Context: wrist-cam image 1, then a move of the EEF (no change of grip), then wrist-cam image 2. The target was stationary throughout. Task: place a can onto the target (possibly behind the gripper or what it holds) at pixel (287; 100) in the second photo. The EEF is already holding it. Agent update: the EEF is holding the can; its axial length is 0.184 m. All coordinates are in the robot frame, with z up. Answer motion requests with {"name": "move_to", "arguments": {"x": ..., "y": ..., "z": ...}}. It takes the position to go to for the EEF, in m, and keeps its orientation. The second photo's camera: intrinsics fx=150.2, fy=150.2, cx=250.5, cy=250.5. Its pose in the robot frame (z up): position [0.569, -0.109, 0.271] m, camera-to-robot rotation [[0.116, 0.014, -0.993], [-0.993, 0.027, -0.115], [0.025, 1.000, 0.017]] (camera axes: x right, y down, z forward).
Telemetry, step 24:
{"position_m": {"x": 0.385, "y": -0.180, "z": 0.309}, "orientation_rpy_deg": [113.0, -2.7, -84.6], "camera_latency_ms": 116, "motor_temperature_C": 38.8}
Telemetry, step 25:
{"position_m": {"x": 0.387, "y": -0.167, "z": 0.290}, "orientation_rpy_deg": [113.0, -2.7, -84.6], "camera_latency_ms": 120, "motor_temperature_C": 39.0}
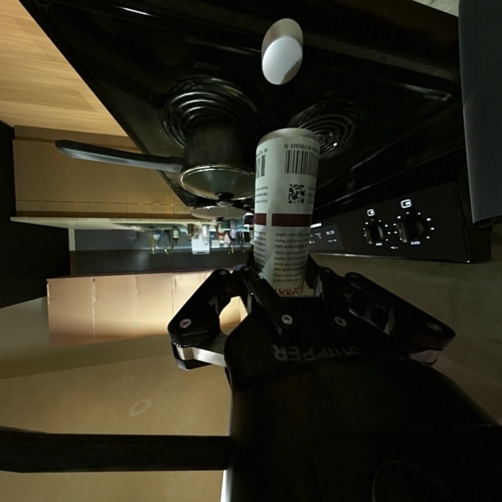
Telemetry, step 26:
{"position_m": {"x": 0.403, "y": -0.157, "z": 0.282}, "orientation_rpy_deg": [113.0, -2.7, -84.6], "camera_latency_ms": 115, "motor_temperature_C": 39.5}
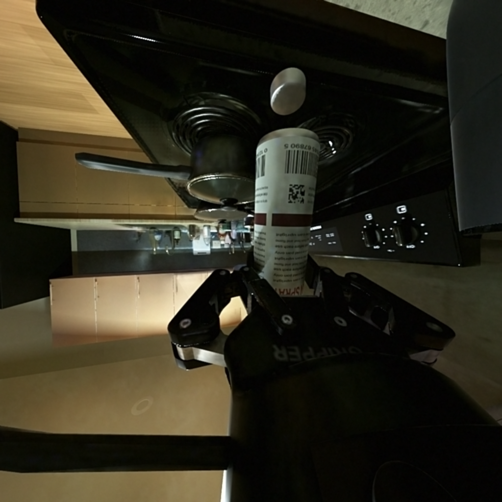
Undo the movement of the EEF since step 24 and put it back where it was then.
{"name": "move_to", "arguments": {"x": 0.385, "y": -0.180, "z": 0.309}}
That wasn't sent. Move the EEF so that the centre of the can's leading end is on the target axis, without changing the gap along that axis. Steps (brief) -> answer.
Now at {"x": 0.403, "y": -0.157, "z": 0.282}
Move by {"x": 0.013, "y": 0.004, "z": 0.000}
x: 0.403 + 0.013 = 0.416
y: -0.157 + 0.004 = -0.153
z: 0.282 + 0.000 = 0.282
Final answer: {"name": "move_to", "arguments": {"x": 0.416, "y": -0.153, "z": 0.282}}
